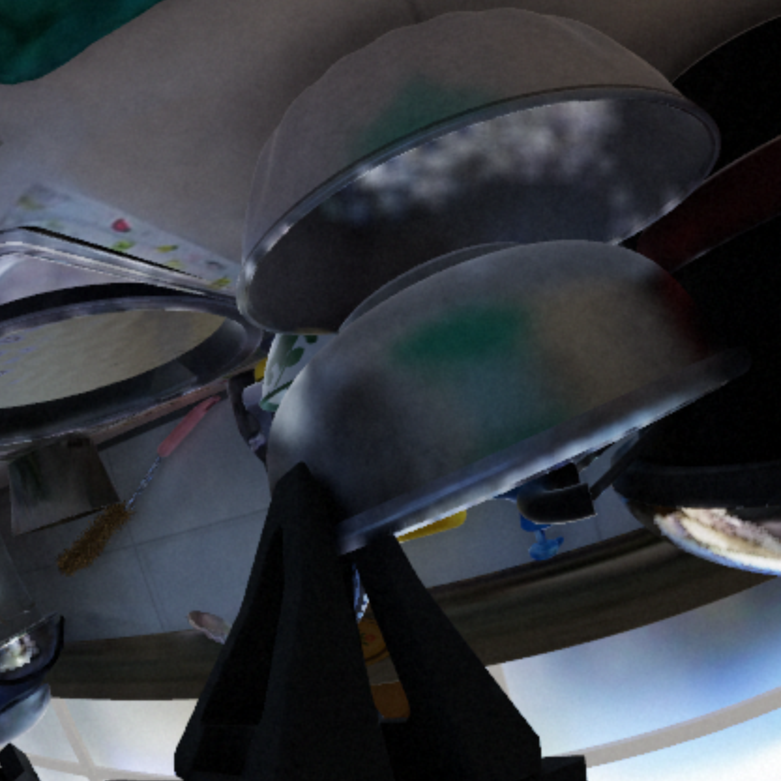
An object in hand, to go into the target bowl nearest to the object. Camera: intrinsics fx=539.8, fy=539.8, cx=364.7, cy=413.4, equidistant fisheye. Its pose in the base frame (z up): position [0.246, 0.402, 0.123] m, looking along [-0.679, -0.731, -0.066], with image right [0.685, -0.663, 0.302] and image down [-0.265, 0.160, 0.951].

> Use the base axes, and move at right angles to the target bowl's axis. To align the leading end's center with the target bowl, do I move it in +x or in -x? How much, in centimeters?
1.67 cm +x
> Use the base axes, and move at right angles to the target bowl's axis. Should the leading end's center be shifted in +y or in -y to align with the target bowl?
-y
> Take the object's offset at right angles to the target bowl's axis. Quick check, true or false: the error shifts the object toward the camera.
True
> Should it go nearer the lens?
No
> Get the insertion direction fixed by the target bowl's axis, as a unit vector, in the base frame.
[0.00, 0.00, -1.00]
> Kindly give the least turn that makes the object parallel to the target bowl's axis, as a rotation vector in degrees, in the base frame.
[4, -10, 0]
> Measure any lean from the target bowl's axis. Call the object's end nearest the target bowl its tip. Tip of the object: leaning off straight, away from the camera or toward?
Away
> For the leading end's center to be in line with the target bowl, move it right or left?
Right
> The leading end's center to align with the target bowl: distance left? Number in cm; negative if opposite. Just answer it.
-2.42
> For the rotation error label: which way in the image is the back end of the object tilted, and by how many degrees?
Right, 7°
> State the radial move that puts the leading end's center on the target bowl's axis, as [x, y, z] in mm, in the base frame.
[16.7, -20.2, 0.0]
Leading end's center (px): (439,308)
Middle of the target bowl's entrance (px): (489,246)
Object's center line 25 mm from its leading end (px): (470,372)
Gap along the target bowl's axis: 1.80 cm
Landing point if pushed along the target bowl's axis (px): (423,261)
